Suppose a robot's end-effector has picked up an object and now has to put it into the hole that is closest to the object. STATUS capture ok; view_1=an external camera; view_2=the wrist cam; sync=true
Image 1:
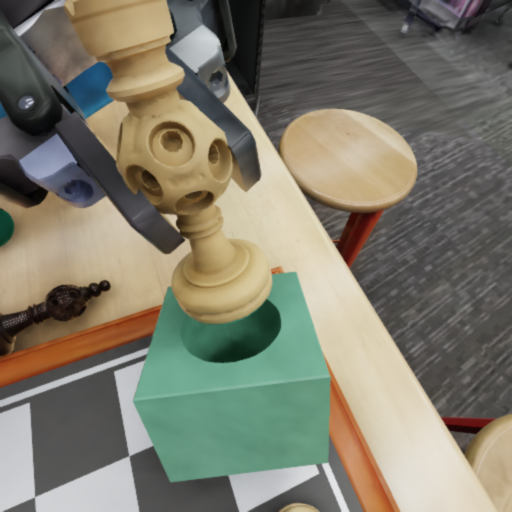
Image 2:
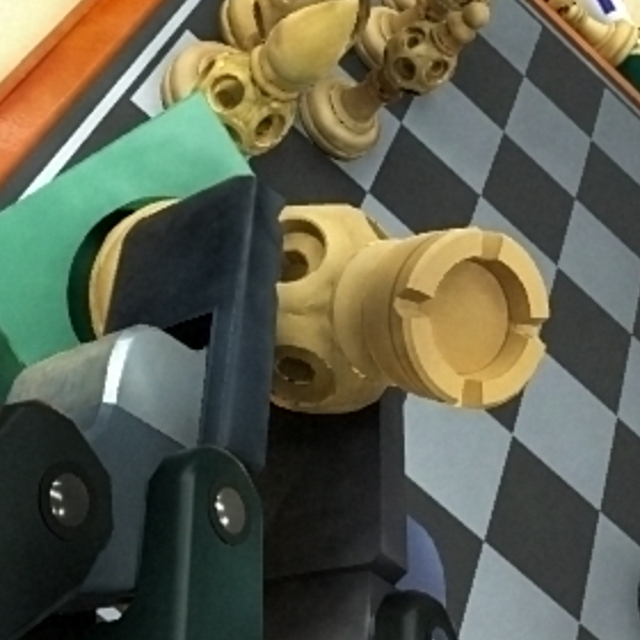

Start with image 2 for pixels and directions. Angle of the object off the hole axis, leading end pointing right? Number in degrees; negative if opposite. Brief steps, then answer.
Leading end at [173, 293]
50 mm back along its center line: [340, 302]
If it were straight, that would be at [258, 302]
The difference has a component of 84.8 px right
At about 8.37 px/mm, that's 84.8 / 8.37 = 10.1 mm
Its tail end leans asin(10.1 / 50) = 12° that way, so its leading end points left
Answer: -12
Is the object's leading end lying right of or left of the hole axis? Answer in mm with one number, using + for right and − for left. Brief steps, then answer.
Leading end at [173, 293], hole at [163, 293]
Gap along the axis ≈ 13.9 mm
Pushed straight in, it lands at [158, 292]
Its miss has a component of 4.9 px left
Scale that way ≈ 5.6 px/mm
Offset = 4.9 / 5.6 = 0.9 mm
Answer: -0.9
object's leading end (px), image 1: [226, 288]
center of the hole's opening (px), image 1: [231, 323]
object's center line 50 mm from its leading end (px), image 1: [168, 133]
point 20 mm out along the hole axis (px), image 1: [222, 274]
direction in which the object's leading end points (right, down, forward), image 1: [0.20, 0.75, 0.64]
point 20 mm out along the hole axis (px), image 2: [186, 295]
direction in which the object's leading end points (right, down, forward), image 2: [-0.38, 0.05, 0.92]
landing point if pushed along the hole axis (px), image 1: [232, 321]
